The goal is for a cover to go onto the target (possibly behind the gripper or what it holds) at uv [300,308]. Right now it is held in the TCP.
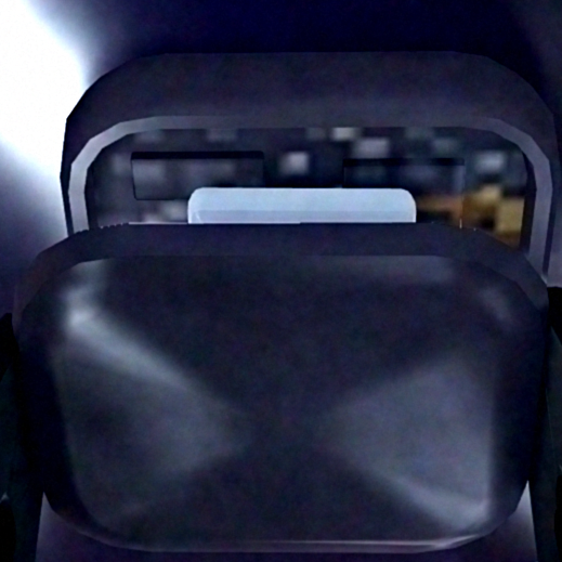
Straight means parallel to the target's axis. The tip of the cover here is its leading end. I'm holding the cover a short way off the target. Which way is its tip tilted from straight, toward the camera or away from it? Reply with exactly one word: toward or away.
away
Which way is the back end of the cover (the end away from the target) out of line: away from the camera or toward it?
Toward it
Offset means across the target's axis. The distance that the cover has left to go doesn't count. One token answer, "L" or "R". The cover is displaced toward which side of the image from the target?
L
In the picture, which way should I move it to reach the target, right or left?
right
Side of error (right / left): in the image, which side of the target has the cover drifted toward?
Left
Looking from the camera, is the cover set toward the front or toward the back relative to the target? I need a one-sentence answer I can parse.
It is set toward the front.
